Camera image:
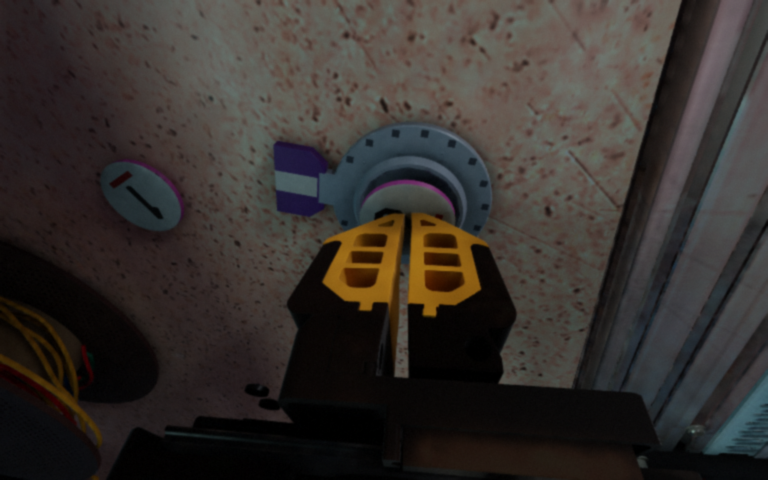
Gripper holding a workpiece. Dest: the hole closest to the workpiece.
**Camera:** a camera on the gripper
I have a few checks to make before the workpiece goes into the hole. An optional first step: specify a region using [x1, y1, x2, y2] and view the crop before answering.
[340, 110, 520, 290]
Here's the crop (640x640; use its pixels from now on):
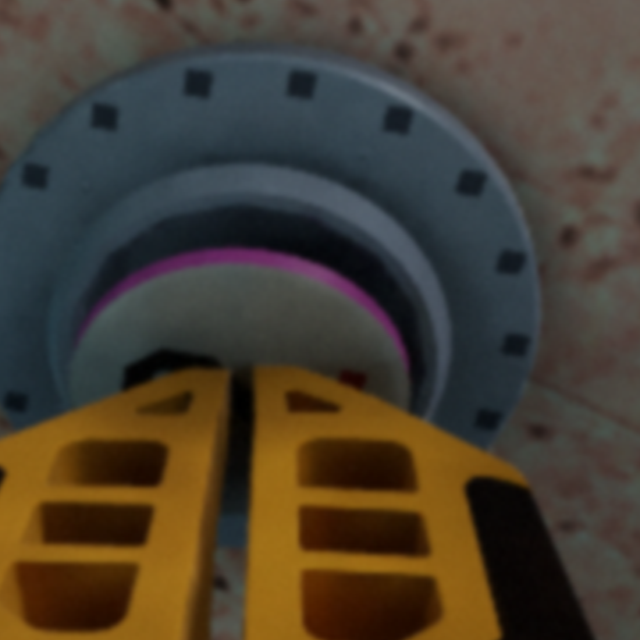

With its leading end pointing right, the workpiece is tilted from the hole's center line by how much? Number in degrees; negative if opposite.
-1.4

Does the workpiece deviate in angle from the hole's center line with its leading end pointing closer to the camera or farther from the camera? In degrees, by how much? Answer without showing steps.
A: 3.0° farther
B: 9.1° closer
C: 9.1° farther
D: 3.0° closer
B

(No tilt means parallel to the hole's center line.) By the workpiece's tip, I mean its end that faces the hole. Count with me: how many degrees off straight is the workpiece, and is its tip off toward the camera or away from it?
9.1 degrees, toward the camera.

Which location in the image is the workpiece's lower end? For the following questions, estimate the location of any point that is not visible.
(238, 382)

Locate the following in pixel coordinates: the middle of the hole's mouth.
(243, 369)

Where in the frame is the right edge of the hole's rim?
(418, 389)

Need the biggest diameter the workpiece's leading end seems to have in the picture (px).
336 px

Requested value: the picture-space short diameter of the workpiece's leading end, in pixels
248 px

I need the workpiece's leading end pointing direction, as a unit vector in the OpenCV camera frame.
[0.10, -0.72, 0.69]

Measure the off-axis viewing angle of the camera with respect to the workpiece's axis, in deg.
42.4°

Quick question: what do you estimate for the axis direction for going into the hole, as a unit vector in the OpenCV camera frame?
[0.12, -0.60, 0.79]

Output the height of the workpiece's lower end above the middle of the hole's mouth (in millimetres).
3.9 mm

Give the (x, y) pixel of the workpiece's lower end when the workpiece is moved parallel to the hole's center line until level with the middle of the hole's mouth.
(241, 365)
